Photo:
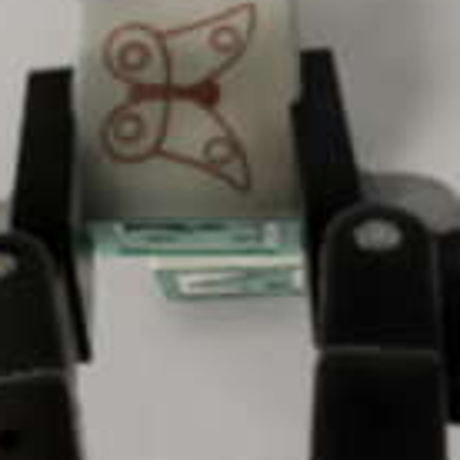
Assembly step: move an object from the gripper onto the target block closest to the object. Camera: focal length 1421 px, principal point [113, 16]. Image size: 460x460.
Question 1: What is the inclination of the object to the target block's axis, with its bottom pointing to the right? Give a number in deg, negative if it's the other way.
-1
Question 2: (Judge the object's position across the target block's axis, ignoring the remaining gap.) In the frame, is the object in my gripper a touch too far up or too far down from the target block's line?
down
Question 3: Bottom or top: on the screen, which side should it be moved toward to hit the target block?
top
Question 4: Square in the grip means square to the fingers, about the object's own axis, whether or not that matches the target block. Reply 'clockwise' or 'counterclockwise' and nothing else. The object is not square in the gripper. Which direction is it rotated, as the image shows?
clockwise
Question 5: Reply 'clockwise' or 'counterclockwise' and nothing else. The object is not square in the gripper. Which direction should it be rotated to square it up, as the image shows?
counterclockwise
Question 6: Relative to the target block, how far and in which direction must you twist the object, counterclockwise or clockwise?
Twist it 2° counterclockwise.
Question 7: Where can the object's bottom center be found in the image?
[197, 155]
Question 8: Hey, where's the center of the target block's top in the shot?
[232, 180]
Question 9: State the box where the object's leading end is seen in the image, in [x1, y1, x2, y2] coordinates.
[97, 55, 301, 259]
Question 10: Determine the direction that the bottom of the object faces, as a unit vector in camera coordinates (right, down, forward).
[0.10, 0.33, 0.94]
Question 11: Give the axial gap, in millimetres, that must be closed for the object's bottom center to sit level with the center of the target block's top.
Can't tell exactly from nearly end-on: about 14 to 40 mm. A side view would help.
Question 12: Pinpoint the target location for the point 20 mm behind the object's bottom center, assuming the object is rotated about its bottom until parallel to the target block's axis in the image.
[188, 116]
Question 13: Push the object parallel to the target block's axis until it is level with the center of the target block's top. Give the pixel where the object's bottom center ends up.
[210, 210]
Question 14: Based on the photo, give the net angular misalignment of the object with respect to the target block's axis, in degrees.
2
